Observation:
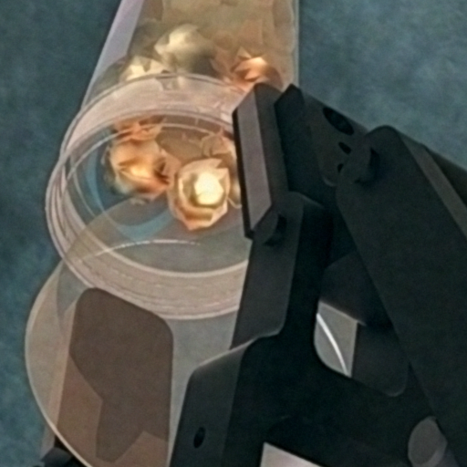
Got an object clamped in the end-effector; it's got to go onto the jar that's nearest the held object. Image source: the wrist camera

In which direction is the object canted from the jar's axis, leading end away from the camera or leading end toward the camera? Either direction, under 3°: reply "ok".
Away
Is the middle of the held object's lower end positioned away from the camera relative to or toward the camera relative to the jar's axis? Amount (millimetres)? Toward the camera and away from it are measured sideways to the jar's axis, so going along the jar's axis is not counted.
Toward, 9.9 mm
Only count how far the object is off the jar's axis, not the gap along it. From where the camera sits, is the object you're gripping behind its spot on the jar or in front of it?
In front
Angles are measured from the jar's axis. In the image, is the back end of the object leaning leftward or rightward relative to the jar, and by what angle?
Leftward, 9.3°
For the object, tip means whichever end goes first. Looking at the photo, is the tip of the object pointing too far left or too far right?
It's pointing too far right.
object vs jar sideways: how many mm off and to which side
9.5 mm, right
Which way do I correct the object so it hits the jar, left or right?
left
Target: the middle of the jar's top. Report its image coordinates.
[173, 222]
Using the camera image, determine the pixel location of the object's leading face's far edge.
[185, 448]
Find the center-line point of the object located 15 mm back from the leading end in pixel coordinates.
[185, 388]
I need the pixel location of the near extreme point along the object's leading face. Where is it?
[232, 194]
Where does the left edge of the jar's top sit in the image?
[44, 202]
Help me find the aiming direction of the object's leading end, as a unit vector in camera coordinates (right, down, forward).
[0.23, -0.39, 0.89]
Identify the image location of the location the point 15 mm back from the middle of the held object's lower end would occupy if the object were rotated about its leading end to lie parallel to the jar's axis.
[199, 397]
